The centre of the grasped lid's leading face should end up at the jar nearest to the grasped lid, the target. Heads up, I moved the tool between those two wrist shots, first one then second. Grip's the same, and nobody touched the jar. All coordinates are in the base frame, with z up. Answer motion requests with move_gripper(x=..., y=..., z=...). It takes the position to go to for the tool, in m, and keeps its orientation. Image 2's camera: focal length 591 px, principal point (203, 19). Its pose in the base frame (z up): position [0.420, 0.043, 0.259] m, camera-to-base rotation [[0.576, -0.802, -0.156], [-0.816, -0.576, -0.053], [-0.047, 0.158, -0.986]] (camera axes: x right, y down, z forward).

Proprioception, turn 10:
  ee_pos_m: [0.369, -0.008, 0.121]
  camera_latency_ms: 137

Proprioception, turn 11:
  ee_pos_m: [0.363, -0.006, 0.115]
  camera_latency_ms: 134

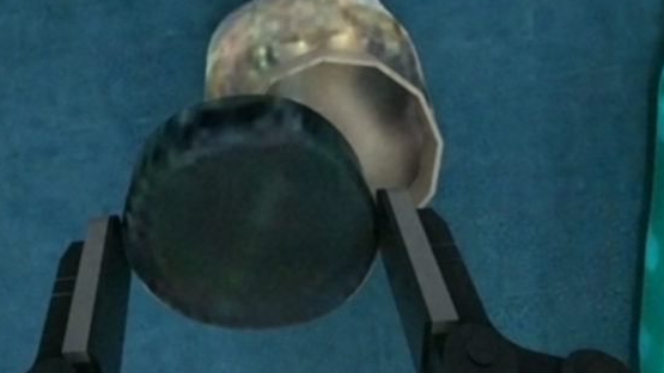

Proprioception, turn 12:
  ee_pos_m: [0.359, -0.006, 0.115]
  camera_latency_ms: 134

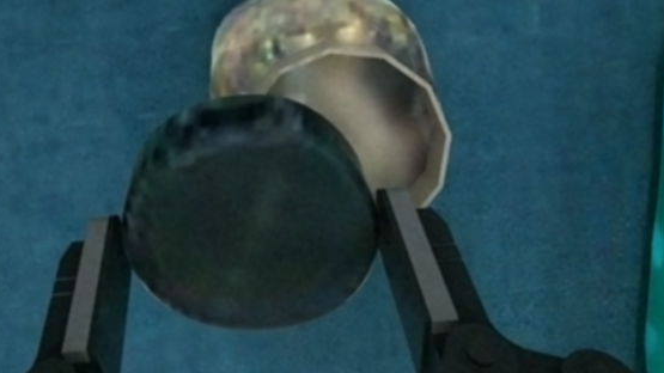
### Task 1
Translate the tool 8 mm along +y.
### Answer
move_gripper(x=0.359, y=0.002, z=0.115)
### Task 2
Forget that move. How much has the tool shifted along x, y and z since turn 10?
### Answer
[-0.010, 0.002, -0.006]
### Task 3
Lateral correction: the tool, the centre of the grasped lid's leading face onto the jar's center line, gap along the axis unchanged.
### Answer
move_gripper(x=0.382, y=-0.024, z=0.115)
